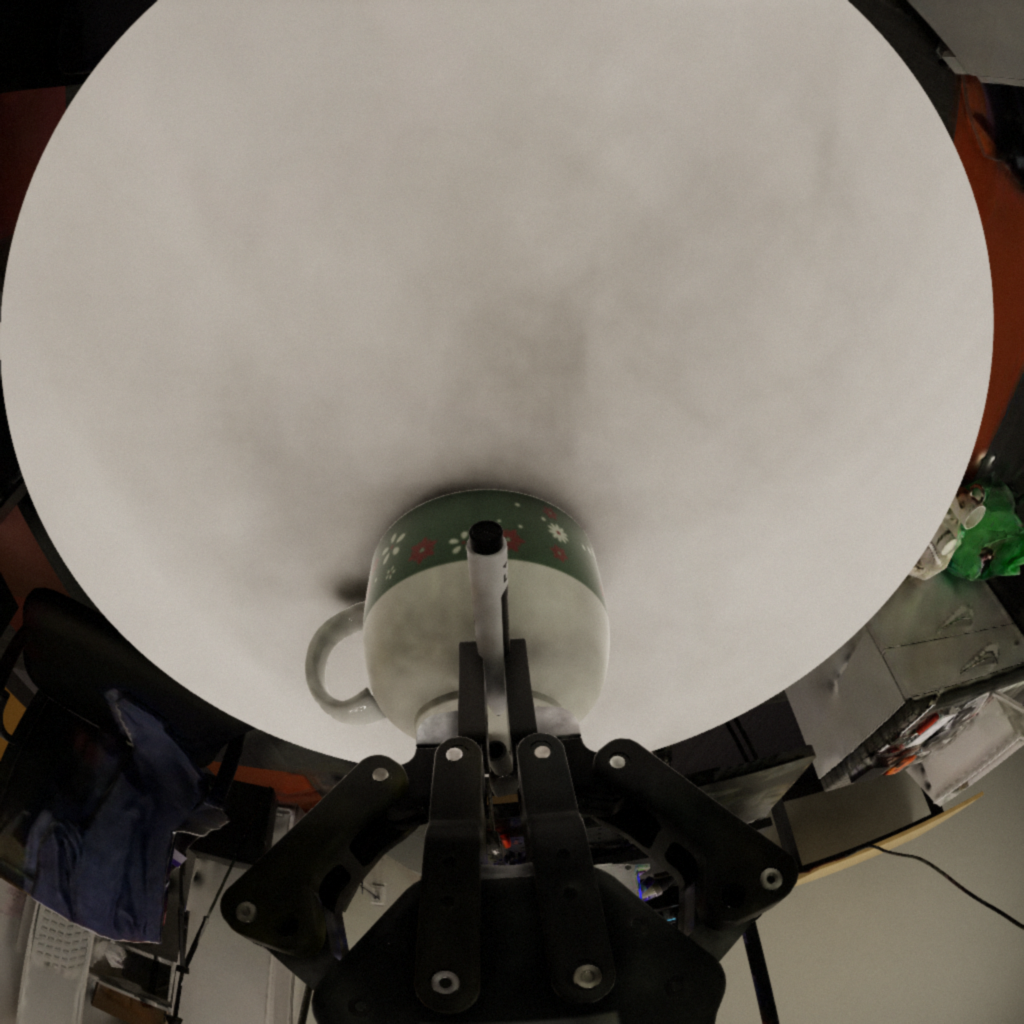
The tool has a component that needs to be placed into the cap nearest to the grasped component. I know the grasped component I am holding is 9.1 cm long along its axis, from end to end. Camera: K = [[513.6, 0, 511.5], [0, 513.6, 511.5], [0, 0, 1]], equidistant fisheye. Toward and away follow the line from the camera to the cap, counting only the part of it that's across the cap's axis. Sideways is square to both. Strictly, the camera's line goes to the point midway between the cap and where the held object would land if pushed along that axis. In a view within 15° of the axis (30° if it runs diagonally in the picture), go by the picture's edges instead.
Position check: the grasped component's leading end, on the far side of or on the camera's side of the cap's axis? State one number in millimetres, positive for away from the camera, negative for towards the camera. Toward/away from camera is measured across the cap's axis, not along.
-4.2

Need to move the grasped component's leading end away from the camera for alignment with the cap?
Yes

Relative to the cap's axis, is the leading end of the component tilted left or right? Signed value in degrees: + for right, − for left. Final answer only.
-9

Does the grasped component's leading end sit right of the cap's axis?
Yes

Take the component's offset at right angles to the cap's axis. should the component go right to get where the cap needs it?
no

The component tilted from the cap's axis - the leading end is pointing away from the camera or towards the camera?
Away
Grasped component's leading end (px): (498, 715)
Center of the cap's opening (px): (494, 750)
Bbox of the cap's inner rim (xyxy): [486, 743, 503, 758]
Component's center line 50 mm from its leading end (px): (492, 635)
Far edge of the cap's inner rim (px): (491, 743)
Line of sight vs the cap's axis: 27 deg
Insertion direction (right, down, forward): [0.18, 0.76, 0.62]
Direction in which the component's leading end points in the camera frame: [0.01, 0.77, 0.63]
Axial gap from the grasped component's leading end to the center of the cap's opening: 33.6 mm
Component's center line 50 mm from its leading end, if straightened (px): (465, 636)
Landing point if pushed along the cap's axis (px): (514, 751)
